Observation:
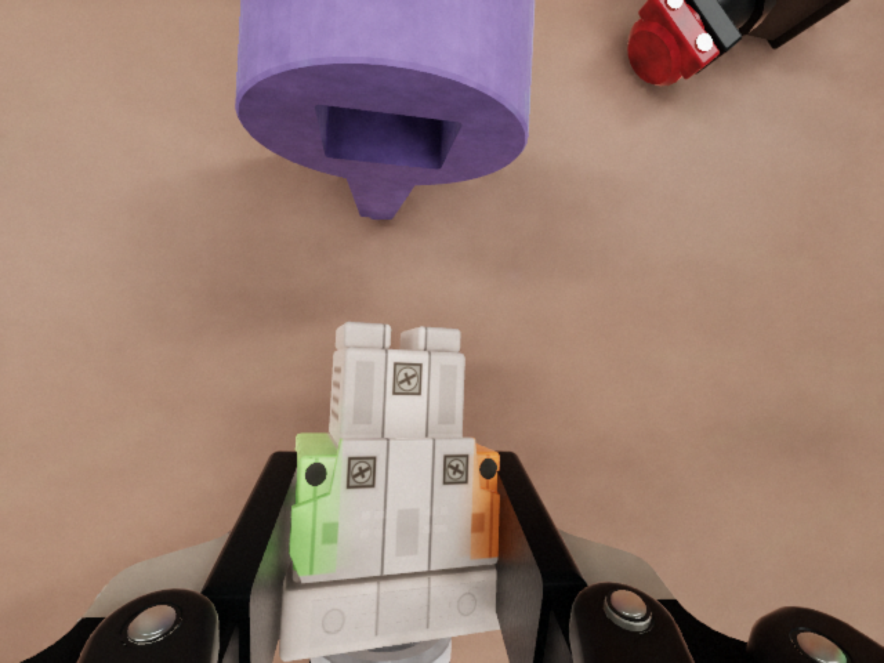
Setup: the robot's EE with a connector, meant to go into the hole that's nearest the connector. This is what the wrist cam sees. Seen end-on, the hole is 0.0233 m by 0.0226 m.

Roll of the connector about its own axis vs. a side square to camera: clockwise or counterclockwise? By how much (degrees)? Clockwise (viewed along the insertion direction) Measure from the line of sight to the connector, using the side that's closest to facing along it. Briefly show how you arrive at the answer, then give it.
Across its leading end, its midline runs from (340, 324) to (448, 331)
Square to the camera, that would run from (340, 325) to (451, 330)
So it's rolled about 13° clockwise
Final answer: clockwise, 13 degrees
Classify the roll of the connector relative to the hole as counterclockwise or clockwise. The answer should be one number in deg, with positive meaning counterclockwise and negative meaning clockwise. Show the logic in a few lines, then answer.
Across its leading end, its midline runs from (340, 324) to (448, 331)
Matched to the hole, that would run from (339, 324) to (450, 330)
So it's rolled about 9° clockwise
Final answer: -9
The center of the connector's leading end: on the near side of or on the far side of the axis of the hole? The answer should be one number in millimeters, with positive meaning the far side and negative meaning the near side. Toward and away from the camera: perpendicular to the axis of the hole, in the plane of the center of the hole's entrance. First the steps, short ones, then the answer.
Leading end at (396, 327), hole at (386, 141)
Gap along the axis ≈ 33.2 mm
Pushed straight in, it lands at (404, 163)
Its miss has a component of 19.8 px to the far side
Scale that way ≈ 1.96 px/mm
Offset = 19.8 / 1.96 = 10.1 mm
Final answer: +10.1
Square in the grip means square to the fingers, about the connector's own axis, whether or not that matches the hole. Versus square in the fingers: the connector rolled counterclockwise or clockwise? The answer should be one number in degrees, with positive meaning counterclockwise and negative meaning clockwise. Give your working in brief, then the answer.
Across its leading end, its midline runs from (340, 324) to (448, 331)
Square in the fingers, that would run from (339, 325) to (451, 330)
So it's rolled about 11° clockwise
Final answer: -11
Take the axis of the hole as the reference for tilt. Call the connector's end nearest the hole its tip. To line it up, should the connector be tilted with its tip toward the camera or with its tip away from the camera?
Tilt it 4° with its tip toward the camera.
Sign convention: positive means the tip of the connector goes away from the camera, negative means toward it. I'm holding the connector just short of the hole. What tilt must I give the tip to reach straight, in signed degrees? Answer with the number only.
-4
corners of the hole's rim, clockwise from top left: (313, 103), (463, 122), (440, 169), (325, 157)
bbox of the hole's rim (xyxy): [313, 103, 463, 169]
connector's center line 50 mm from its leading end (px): (384, 585)
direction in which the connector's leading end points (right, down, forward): [0.04, -1.00, 0.08]
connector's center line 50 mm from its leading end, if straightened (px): (384, 576)
